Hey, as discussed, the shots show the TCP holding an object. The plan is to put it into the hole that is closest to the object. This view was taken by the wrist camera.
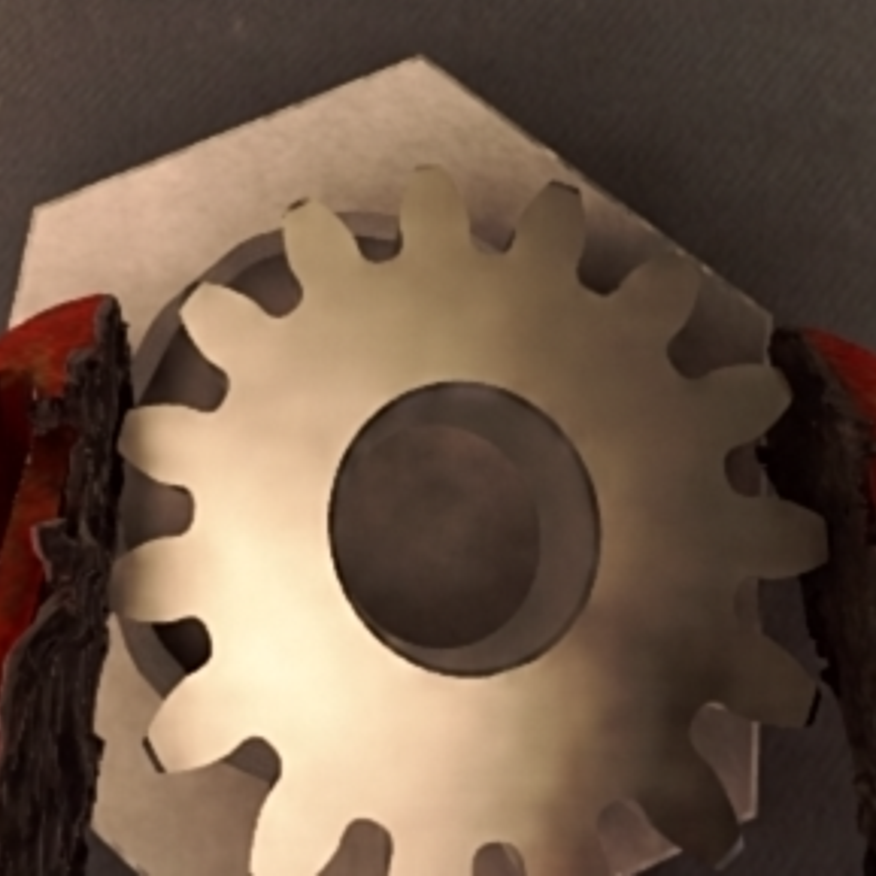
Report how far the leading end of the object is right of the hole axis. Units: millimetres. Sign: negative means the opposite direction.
+4.9

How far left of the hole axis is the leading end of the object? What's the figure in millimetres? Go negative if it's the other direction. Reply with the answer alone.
-4.9

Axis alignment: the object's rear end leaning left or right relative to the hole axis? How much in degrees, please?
0 degrees

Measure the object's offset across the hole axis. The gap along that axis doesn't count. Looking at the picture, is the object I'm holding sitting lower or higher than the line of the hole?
lower

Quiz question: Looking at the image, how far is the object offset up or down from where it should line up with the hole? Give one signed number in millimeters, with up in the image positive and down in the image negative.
-2.8 mm

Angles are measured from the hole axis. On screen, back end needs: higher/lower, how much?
Lower, 4°

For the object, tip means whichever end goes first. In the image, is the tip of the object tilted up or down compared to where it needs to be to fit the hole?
down
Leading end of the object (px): (437, 533)
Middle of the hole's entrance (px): (368, 489)
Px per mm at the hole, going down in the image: 13.6

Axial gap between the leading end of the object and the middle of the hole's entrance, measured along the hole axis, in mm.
Hard to tell from nearly end-on: probably 0 to 10 mm. A side view would help.
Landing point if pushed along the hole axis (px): (432, 528)
